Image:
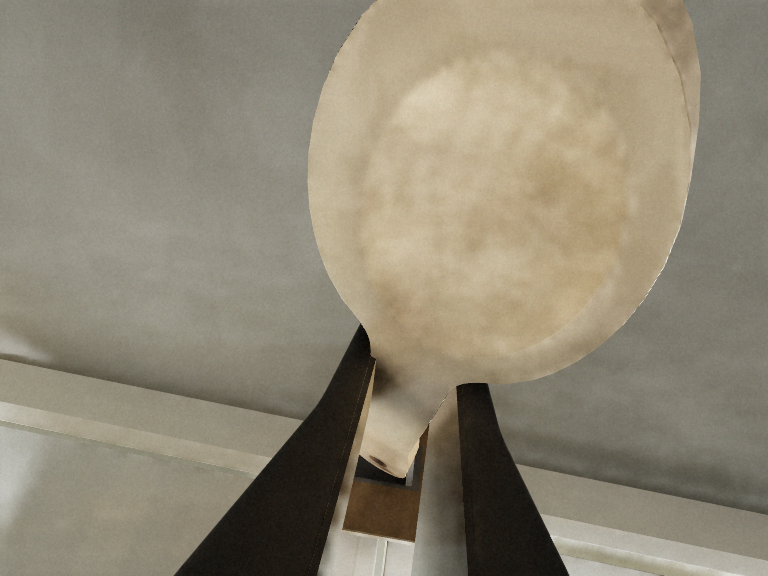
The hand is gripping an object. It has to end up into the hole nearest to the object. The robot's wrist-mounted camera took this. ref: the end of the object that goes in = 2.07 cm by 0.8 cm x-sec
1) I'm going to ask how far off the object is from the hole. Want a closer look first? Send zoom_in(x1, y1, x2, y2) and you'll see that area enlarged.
zoom_in(320, 400, 440, 520)
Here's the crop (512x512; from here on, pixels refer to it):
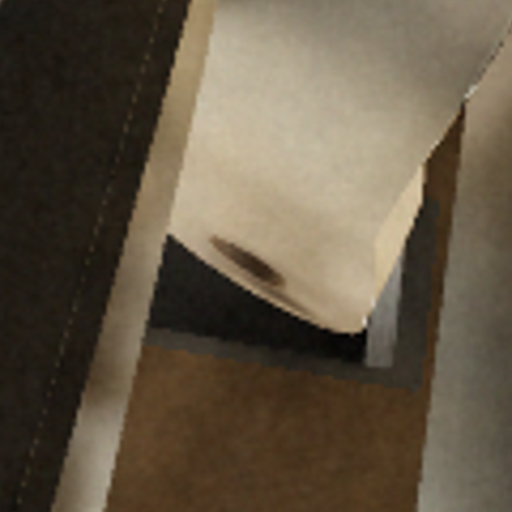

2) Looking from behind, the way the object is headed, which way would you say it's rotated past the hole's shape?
Clockwise.

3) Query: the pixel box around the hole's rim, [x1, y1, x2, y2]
[104, 164, 407, 369]

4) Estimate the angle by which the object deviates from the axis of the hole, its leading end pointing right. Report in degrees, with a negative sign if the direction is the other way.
-1

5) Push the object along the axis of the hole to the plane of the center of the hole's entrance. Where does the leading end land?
x=258, y=265

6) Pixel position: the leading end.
x=263, y=242

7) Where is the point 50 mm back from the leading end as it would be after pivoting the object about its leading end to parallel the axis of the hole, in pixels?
x=302, y=83

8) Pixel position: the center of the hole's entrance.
x=259, y=264

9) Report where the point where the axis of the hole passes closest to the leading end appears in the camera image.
x=265, y=240

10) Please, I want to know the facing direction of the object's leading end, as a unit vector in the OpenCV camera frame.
[-0.07, 0.56, 0.83]

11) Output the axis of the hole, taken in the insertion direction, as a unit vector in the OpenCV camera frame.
[-0.05, 0.56, 0.83]

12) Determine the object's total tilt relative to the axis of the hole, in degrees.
1 degree
